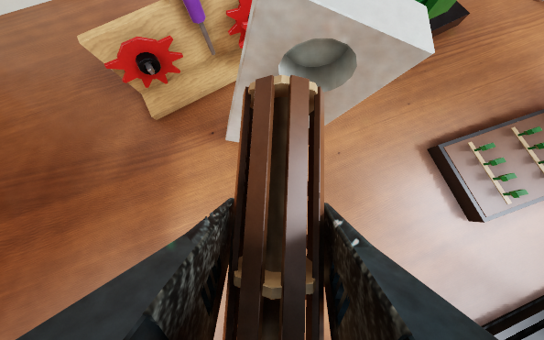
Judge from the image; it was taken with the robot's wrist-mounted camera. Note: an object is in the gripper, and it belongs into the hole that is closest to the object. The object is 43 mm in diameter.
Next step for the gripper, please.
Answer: Swing the object's back end 5 deg toward the camera, pivoting on its leading end. Shift the object 17.9 mm right and 5.0 mm away from the camera. Then push it straight in.
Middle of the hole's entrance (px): (315, 71)
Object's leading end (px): (283, 98)
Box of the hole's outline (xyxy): [278, 38, 356, 93]
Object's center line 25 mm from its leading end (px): (281, 142)
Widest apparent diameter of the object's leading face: 80 px
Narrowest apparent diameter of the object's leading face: 40 px
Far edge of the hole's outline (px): (312, 93)
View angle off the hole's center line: 50 deg
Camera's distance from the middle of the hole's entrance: 12.3 cm
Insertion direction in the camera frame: [0.08, -0.96, 0.26]
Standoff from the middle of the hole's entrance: 21.6 mm
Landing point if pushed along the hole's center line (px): (285, 65)
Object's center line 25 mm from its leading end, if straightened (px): (280, 141)
